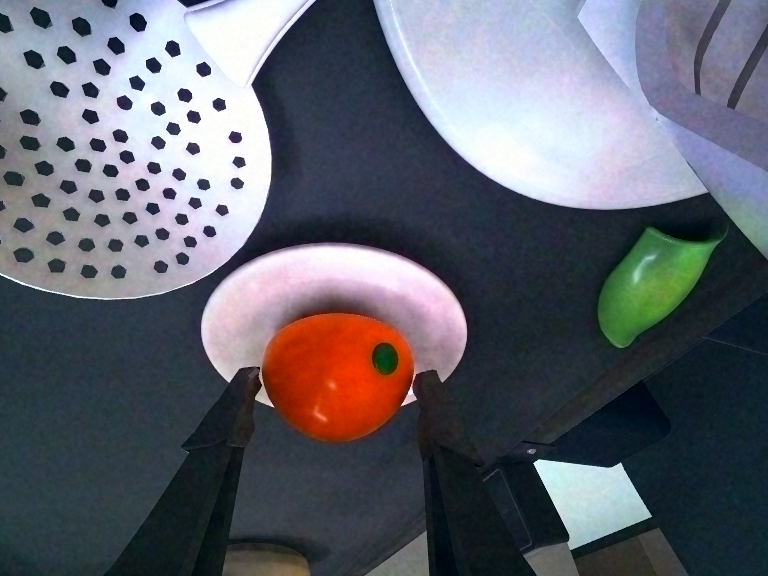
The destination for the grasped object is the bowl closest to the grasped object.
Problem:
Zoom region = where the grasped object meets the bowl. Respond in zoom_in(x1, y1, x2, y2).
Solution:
zoom_in(100, 130, 500, 530)
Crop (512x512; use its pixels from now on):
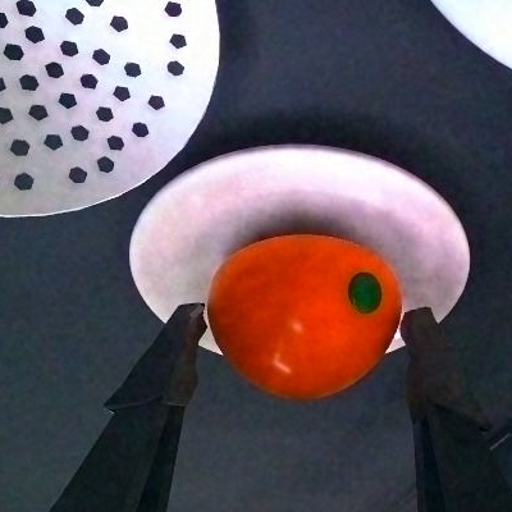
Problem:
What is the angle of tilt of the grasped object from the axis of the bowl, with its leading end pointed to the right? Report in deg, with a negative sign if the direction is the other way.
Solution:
0
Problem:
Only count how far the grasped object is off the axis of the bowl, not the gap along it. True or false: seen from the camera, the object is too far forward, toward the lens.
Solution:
False
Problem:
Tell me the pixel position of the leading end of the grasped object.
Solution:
[306, 301]
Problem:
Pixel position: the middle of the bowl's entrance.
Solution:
[305, 286]
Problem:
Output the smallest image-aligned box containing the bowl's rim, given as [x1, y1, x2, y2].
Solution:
[145, 168, 452, 362]
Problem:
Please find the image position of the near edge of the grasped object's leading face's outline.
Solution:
[309, 233]
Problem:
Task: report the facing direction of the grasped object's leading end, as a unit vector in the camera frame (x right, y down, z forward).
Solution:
[-0.05, -0.65, 0.76]
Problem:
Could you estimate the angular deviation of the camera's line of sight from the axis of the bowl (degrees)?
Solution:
52
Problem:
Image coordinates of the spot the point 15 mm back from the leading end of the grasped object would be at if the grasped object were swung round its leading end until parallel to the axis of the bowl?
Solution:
[305, 345]
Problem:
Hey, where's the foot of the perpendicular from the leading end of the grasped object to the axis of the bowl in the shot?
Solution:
[304, 294]
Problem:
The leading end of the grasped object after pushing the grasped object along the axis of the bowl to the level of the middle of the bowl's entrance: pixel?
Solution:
[307, 293]
